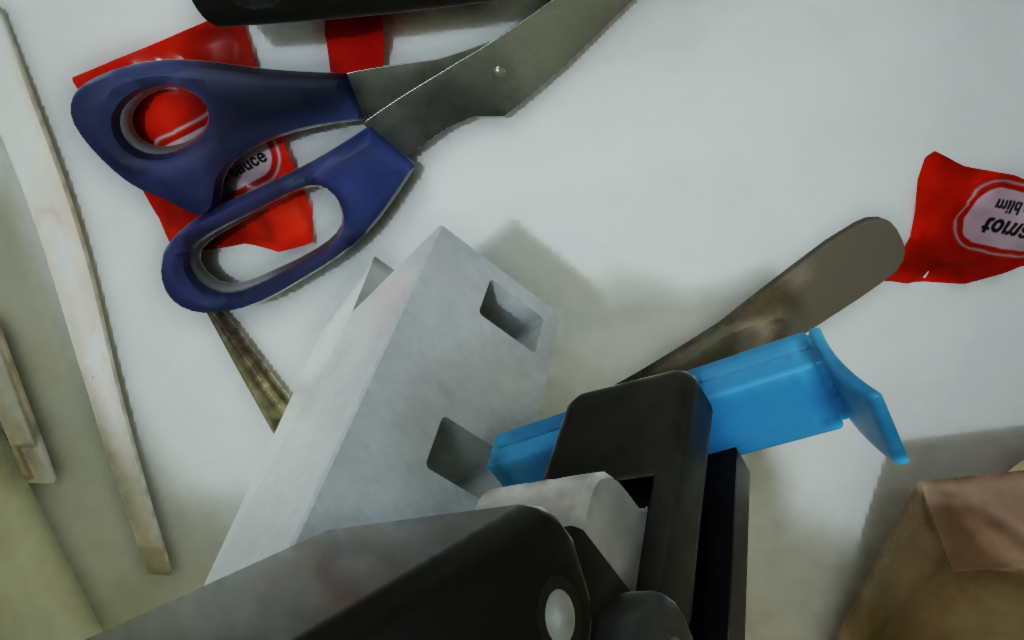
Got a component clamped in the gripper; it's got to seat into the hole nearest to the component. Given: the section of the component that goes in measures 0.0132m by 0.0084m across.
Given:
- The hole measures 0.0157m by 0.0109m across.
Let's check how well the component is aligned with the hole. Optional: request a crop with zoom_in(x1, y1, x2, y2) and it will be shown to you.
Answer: zoom_in(380, 200, 810, 630)
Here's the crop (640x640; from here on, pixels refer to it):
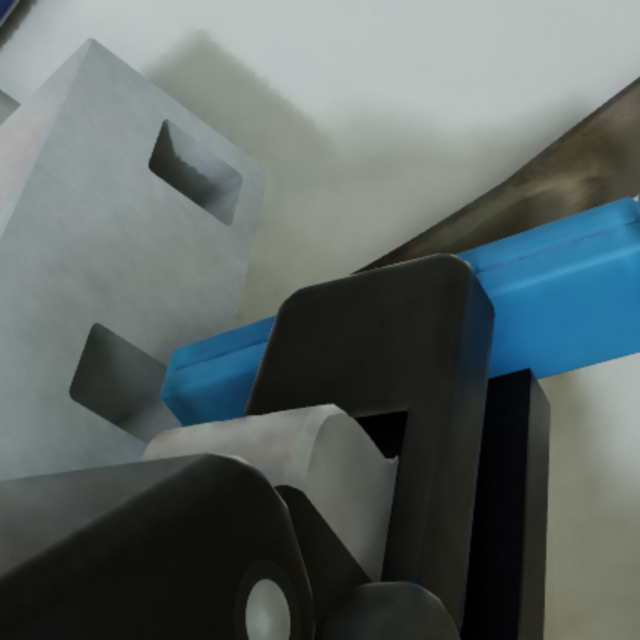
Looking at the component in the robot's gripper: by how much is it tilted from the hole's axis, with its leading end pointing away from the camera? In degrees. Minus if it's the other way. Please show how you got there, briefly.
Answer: If it were straight, the component would be seen about 43° from end-on
It's seen about 59° from end-on
Its tail end leans 59 - 43 = 16° away from the camera, so its leading end points toward the camera
Answer: -16
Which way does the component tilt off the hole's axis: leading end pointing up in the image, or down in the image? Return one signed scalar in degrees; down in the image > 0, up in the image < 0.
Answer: -8
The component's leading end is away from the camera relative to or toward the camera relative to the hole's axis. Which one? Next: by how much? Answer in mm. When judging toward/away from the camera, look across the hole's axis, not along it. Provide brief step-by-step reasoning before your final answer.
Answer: Leading end at [193, 407], hole at [132, 389]
Gap along the axis ≈ 2.9 mm
Pushed straight in, it lands at [178, 414]
Its miss has a component of 30.3 px away from the camera
Scale that way ≈ 6.3 px/mm
Offset = 30.3 / 6.3 = 4.8 mm
Answer: 4.8 mm away
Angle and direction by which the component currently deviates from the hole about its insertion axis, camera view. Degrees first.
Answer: 7° clockwise
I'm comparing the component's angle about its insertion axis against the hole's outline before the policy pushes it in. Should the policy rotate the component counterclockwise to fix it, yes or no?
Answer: Yes.
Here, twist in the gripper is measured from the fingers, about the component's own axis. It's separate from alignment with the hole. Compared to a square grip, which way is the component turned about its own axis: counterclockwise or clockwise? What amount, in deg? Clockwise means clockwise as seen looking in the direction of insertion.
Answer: 1° counterclockwise
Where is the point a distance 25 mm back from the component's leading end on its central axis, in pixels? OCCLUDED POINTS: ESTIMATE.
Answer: [382, 352]
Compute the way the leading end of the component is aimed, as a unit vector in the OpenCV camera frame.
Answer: [-0.83, 0.34, 0.44]
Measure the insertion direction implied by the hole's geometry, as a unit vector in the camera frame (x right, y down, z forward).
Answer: [-0.62, 0.45, 0.65]
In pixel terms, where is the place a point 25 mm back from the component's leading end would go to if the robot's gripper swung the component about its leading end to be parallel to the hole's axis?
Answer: [340, 337]
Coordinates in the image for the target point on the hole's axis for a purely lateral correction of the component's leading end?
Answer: [146, 381]
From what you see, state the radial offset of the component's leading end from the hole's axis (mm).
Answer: 7.1
